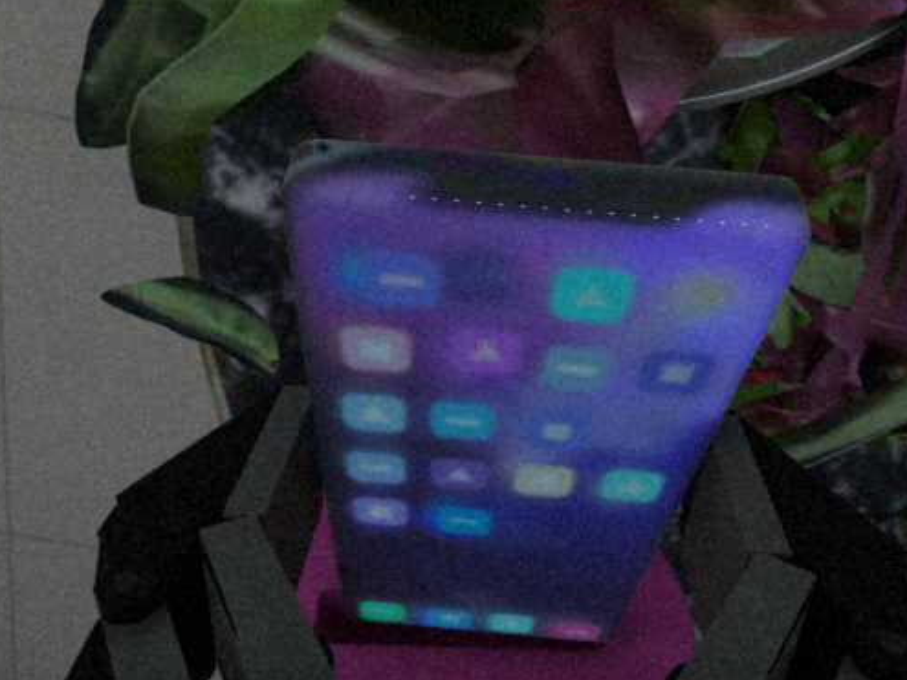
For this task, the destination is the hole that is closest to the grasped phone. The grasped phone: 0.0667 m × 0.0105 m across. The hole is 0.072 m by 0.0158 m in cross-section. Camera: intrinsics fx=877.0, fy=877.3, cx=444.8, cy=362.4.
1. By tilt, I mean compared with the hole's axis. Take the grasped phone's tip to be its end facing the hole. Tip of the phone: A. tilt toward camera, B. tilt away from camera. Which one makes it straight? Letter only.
A

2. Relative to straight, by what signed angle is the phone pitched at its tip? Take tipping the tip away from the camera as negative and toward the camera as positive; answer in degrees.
-11°

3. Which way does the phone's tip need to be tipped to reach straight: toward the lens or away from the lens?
Toward the lens, by 11°.

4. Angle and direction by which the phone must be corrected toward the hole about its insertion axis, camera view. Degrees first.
2° counterclockwise

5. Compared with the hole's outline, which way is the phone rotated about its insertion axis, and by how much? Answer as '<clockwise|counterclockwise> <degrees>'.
clockwise 2

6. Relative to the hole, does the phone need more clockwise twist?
No.

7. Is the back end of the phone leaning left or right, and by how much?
Right, 3°

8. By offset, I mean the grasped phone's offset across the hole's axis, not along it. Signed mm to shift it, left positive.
5 mm

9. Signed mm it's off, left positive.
-5 mm

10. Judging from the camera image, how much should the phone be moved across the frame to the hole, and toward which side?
5 mm toward the left
